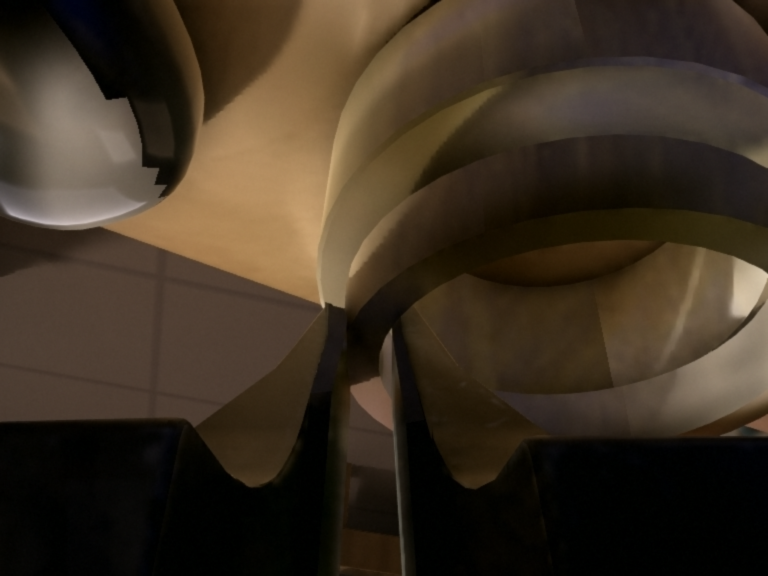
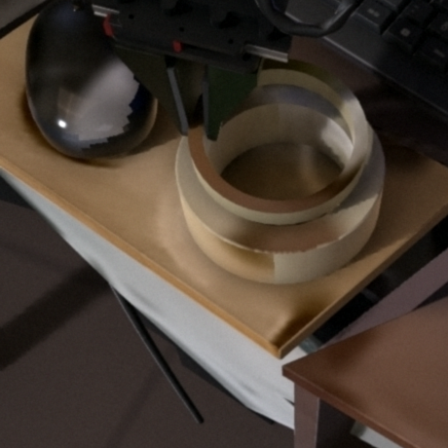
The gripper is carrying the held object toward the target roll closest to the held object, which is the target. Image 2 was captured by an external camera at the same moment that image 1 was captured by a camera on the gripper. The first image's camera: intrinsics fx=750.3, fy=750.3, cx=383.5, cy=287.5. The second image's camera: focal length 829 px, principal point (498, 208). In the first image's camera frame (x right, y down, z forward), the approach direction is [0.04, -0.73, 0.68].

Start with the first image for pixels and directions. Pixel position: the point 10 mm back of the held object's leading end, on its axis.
(577, 346)
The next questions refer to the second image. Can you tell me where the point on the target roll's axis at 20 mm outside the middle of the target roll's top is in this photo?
(282, 141)
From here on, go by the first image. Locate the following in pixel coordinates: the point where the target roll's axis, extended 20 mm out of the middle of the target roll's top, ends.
(585, 368)
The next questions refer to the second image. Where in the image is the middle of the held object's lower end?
(280, 145)
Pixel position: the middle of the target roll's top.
(283, 162)
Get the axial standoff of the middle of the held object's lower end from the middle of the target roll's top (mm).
8
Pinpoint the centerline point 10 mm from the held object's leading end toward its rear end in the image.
(280, 137)
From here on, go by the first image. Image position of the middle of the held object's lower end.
(570, 304)
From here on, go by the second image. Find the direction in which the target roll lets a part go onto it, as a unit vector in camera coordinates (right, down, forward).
[-0.21, 0.49, 0.85]
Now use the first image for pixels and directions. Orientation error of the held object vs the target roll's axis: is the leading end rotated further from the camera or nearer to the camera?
nearer
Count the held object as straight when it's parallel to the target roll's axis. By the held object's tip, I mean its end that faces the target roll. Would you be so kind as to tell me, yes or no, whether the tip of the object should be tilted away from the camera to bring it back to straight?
Yes
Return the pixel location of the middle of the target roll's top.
(572, 292)
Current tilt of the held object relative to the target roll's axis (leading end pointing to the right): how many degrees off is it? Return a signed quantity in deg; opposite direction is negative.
1
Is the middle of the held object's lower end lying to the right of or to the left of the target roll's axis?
left
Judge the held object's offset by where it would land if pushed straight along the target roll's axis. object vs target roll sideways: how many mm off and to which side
1 mm, left
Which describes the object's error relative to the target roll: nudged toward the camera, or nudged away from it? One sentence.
It's nudged toward the camera.
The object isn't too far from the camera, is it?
No, it isn't.
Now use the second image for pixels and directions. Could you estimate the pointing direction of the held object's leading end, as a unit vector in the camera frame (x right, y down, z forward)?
[-0.21, 0.38, 0.90]
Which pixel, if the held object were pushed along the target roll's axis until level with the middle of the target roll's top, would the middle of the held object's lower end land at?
(280, 153)
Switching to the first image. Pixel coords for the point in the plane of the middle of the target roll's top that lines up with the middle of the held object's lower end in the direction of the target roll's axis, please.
(565, 275)
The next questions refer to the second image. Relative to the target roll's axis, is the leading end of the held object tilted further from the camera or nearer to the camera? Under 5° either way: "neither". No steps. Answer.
further
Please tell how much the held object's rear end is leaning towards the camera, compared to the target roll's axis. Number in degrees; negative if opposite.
7
